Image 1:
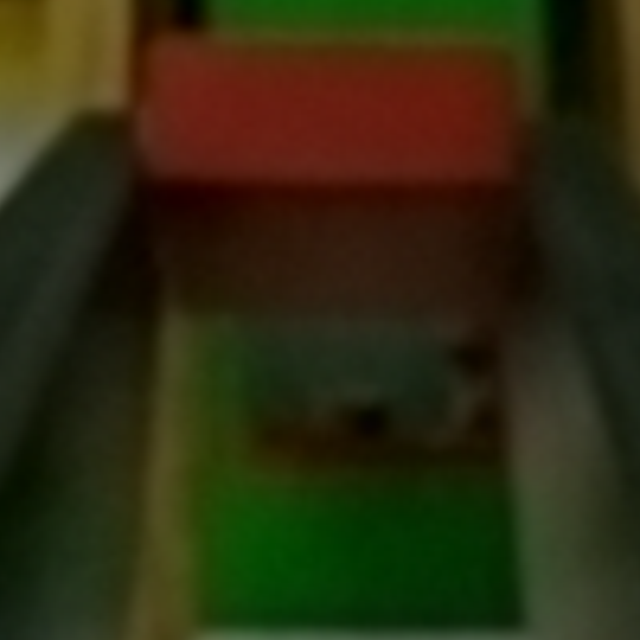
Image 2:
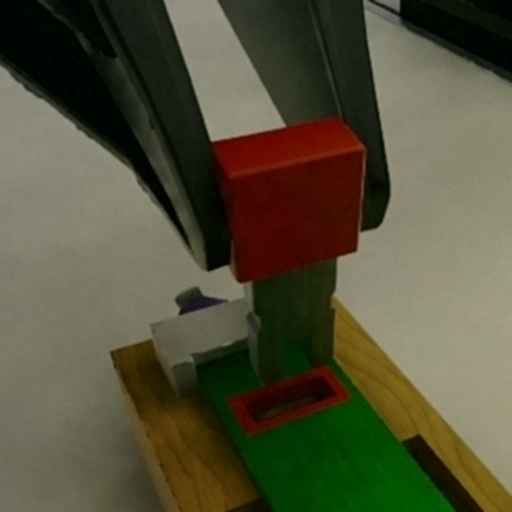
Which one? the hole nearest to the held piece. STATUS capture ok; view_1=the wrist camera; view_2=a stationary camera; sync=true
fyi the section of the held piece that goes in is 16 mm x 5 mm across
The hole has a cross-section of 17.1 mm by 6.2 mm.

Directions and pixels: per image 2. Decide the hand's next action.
Swing the held piece's top 2 degrees left and 10 degrees away from the camera, pivoting on its leading end. Shift the held piece 0.1 cm left and 0.3 cm toward the camera. Then slide it straight in.
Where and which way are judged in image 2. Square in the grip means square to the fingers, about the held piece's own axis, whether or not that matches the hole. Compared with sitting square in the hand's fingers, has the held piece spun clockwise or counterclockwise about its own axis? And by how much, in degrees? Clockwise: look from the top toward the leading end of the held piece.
0 degrees
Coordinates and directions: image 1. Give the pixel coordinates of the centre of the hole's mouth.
(380, 398)
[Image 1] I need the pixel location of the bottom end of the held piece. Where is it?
(351, 417)
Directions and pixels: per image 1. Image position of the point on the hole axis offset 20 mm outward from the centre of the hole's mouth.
(373, 348)
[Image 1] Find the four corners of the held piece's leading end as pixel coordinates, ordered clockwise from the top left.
(257, 394), (446, 397), (446, 440), (255, 437)
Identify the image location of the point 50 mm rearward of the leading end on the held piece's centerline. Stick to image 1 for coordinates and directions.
(334, 122)
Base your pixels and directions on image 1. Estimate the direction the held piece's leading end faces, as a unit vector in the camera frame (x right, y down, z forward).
[0.03, 0.51, 0.86]
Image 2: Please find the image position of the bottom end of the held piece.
(292, 372)
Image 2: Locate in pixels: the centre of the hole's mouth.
(289, 398)
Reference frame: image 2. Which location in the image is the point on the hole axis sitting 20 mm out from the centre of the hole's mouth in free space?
(281, 319)
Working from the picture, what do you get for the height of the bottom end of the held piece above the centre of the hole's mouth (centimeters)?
0.5 cm
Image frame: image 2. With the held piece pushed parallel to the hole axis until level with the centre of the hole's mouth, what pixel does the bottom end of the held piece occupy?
(294, 389)
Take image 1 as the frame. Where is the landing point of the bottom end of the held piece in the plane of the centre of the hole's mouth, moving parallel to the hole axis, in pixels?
(353, 427)
